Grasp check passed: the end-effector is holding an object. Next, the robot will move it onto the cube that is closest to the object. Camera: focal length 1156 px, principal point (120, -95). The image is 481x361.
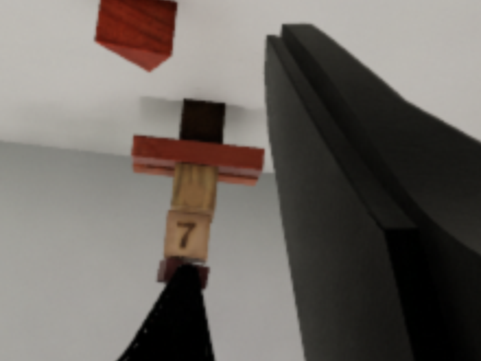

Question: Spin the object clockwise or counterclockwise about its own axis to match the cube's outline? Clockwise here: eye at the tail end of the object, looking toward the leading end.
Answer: counterclockwise
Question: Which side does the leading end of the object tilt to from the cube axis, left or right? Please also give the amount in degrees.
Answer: right, 5°
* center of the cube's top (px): (185, 259)
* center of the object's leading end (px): (184, 263)
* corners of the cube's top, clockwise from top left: (163, 254), (207, 260), (206, 264), (163, 259)
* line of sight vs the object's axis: 85°
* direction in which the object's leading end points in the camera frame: [0.20, -0.91, 0.36]
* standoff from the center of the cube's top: 2 mm
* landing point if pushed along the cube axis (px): (185, 259)
